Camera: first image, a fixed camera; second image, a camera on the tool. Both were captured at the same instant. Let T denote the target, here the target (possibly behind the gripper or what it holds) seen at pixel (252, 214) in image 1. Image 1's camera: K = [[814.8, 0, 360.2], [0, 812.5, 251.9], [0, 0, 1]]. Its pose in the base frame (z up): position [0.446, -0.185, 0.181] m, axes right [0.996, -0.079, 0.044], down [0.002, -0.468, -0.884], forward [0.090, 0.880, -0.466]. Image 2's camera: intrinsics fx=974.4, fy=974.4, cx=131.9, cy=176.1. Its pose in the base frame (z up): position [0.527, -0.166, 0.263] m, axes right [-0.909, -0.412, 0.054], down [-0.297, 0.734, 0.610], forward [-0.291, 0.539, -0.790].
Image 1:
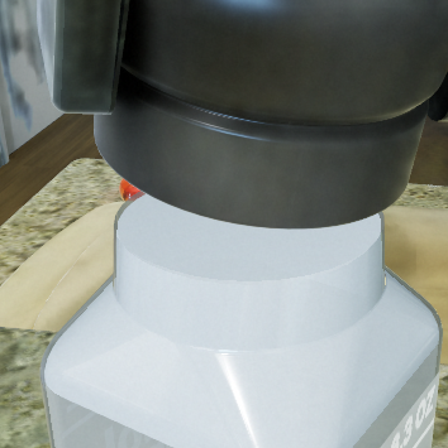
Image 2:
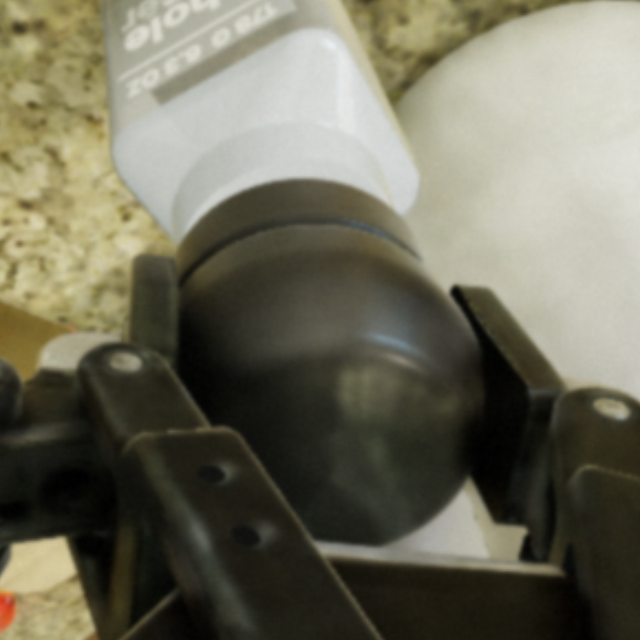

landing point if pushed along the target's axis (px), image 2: [284, 248]
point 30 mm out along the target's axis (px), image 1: [248, 22]
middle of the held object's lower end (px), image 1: [256, 147]
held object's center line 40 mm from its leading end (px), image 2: [324, 450]
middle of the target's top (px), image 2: [288, 248]
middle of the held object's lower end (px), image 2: [295, 289]
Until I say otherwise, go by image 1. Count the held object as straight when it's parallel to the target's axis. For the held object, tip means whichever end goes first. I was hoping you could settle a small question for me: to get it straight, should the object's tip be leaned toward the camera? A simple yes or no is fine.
Yes
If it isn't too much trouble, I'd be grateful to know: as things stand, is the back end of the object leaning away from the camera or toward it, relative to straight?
Toward
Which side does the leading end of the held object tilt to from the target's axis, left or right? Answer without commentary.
left
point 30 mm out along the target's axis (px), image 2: [321, 368]
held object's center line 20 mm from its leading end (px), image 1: [274, 19]
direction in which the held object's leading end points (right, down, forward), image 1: [-0.19, 0.83, 0.53]
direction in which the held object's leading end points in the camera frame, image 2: [0.04, -0.49, 0.87]
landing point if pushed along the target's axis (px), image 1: [257, 213]
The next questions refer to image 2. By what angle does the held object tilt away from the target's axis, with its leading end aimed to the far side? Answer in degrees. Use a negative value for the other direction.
9.4
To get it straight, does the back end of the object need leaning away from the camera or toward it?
Away from the camera
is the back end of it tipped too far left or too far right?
left
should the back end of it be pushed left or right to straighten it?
right
